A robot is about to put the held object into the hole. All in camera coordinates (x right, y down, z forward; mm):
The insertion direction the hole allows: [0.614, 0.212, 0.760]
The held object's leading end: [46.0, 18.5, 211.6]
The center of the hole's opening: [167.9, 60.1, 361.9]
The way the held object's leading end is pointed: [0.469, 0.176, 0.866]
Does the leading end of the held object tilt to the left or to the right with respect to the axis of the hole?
left
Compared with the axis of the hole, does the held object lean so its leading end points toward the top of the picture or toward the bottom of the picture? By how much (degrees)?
up, 4 degrees
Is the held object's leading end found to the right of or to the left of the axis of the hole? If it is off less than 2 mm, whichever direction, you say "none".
none
